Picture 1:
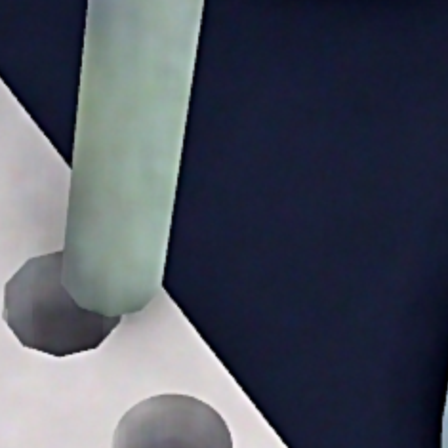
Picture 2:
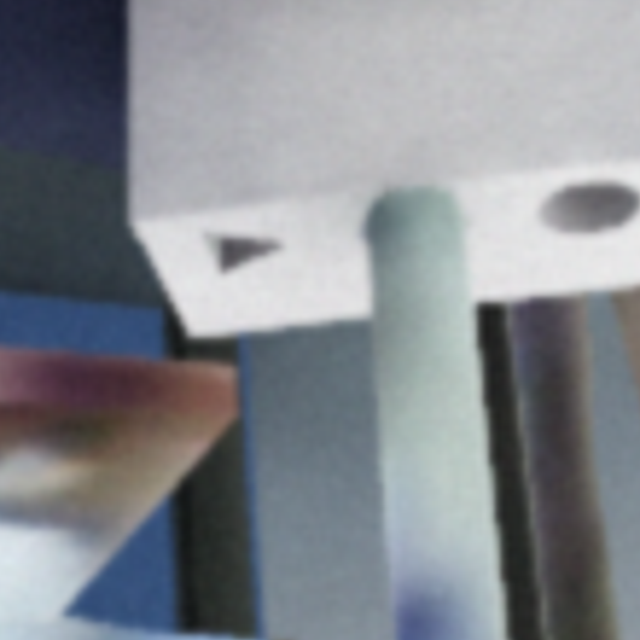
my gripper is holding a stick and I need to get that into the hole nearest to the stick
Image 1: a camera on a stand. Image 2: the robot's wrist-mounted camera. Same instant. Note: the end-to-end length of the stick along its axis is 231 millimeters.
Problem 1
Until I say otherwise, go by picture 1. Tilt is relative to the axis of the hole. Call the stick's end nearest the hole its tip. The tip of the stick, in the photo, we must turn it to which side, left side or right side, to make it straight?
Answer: right

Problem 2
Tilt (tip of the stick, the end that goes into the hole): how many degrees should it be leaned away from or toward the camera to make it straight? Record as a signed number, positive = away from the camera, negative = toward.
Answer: 3.3°

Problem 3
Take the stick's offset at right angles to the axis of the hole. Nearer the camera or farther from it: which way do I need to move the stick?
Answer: Nearer the camera.

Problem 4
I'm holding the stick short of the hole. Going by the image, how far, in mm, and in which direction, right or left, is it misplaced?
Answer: 6 mm, right
